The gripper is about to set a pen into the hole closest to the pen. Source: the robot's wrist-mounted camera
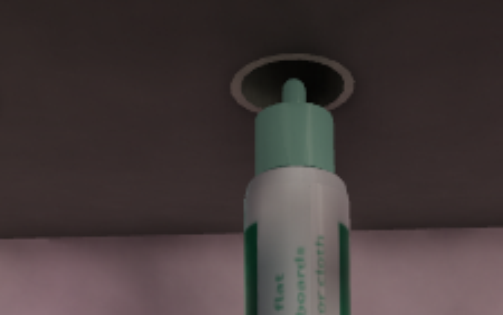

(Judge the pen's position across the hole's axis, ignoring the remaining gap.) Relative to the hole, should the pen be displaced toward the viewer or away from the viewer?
Away from the viewer
